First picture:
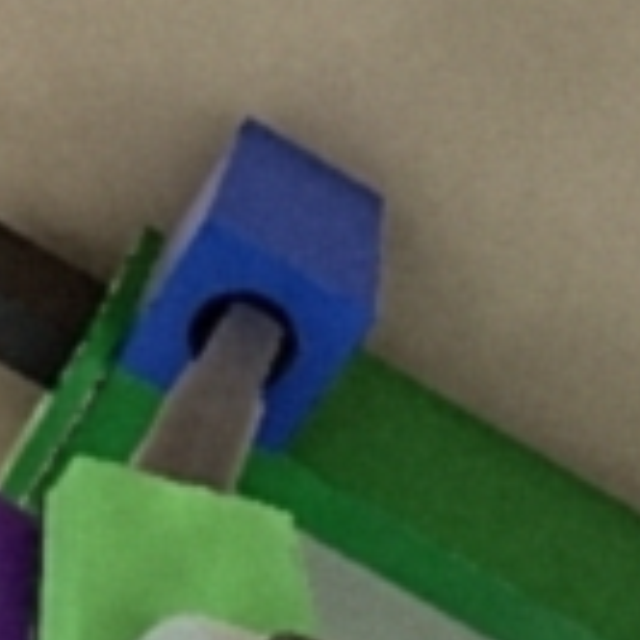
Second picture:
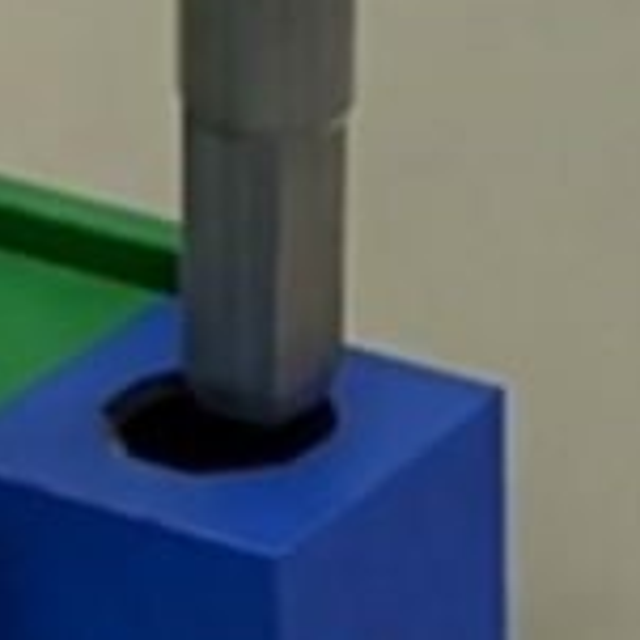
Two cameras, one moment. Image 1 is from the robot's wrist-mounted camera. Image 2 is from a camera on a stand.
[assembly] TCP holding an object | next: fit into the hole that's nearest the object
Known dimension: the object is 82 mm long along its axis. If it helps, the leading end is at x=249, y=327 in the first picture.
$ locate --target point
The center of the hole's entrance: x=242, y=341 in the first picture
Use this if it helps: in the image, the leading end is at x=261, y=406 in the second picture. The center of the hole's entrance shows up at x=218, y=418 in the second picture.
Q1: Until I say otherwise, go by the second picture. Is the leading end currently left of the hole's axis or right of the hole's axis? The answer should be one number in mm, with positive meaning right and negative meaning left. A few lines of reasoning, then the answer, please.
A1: Leading end at x=261, y=406, hole at x=218, y=418
Gap along the axis ≈ 1.5 mm
Pushed straight in, it lands at x=262, y=426
Its miss has a component of 43.2 px right
Scale that way ≈ 15.05 px/mm
Offset = 43.2 / 15.05 = 2.9 mm
Answer: 2.9
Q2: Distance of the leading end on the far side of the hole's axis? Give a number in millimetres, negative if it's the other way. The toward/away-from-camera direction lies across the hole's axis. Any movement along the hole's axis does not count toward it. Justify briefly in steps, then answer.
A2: The second picture: leading end at x=261, y=406, hole at x=218, y=418
The first picture: leading end at x=249, y=327, hole at x=242, y=341
Let g be the gap along the axis, d the offset away from the second picture's camera, and s the offset to the right in the second picture
s ≈ 2.9 mm
In the second picture it looks 0.7 mm out along the axis: 0.89 g + 0.45 d = 0.7
In the first picture it looks 0.5 mm across the axis (right is positive): -0.95 d - 0.31 s = 0.5
Solving: g = 1.5 mm, d = -1.5 mm
Answer: -1.5
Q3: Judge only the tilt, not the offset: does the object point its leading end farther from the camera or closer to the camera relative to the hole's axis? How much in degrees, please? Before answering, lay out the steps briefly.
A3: If it were straight, the object would be seen about 63° from end-on
It's seen about 67° from end-on
Its back end leans 67 - 63 = 4° farther from the camera, so its leading end points closer to the camera
Answer: Closer, 4°
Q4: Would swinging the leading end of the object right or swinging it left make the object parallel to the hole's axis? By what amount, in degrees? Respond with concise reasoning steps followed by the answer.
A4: Leading end at x=261, y=406
20 mm back along its center line: x=264, y=122
If it were straight, that would be at x=254, y=130
The difference has a component of 10.0 px right
At about 15.41 px/mm, that's 10.0 / 15.41 = 0.6 mm
Its back end leans asin(0.6 / 20) = 2° that way, so its leading end points left
Answer: Right, 2°
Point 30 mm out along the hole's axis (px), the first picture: x=213, y=450
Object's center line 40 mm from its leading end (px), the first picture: x=185, y=470
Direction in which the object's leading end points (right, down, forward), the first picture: [0.22, -0.36, 0.91]
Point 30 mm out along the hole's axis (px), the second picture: x=206, y=2
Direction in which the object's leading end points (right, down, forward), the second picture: [-0.03, 0.92, 0.38]
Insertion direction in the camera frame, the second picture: [0.00, 0.90, 0.44]
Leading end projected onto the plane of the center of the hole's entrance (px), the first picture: x=250, y=323
